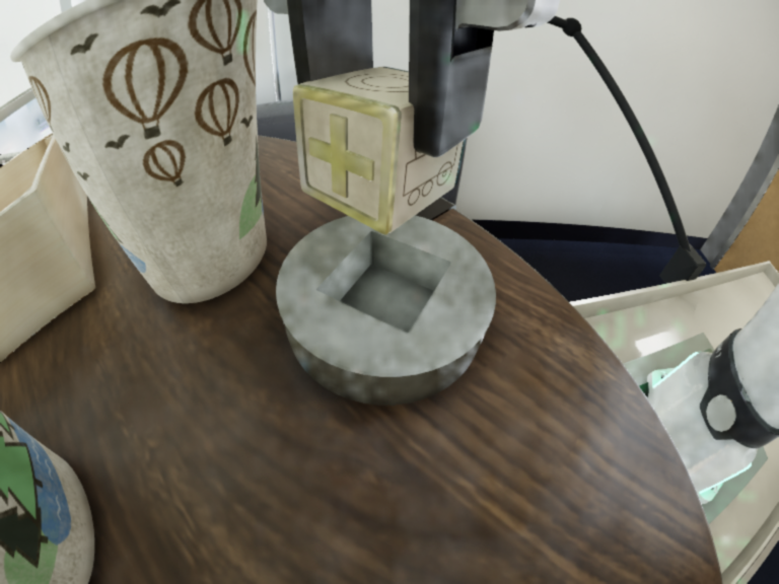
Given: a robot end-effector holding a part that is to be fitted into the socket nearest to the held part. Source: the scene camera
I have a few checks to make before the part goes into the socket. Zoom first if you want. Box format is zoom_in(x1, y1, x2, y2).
zoom_in(150, 0, 620, 470)
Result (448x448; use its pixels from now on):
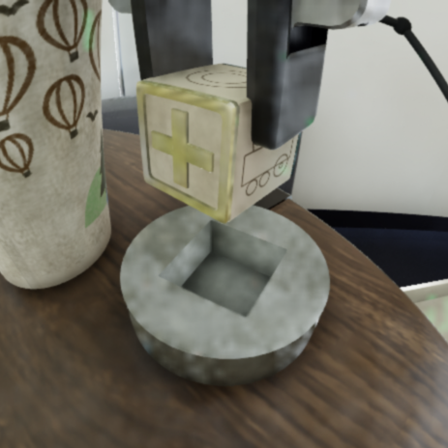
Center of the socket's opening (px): (226, 261)
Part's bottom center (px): (220, 178)
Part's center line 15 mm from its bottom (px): (223, 129)
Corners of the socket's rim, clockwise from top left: (210, 219), (287, 249), (246, 317), (157, 276)
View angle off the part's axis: 59°
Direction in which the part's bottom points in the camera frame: [-0.06, 0.66, 0.75]
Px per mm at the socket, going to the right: 2.9
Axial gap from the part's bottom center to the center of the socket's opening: 31.8 mm
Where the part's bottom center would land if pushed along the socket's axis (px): (217, 258)
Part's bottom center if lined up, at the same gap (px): (230, 182)
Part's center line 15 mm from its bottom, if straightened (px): (222, 129)
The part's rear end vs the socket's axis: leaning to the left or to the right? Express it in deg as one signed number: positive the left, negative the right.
-1
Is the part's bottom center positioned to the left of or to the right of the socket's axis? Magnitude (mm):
3.0 mm left
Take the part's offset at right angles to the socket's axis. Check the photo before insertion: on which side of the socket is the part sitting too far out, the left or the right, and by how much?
The left, 3.0 mm
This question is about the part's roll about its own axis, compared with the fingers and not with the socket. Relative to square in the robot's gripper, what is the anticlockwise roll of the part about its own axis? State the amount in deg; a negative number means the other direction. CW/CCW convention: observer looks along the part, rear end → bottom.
0
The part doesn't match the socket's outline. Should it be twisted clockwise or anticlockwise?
anticlockwise
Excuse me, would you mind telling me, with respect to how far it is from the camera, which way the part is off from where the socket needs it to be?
Too far from the camera
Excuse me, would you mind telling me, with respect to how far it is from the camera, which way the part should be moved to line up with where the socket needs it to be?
Nearer the camera
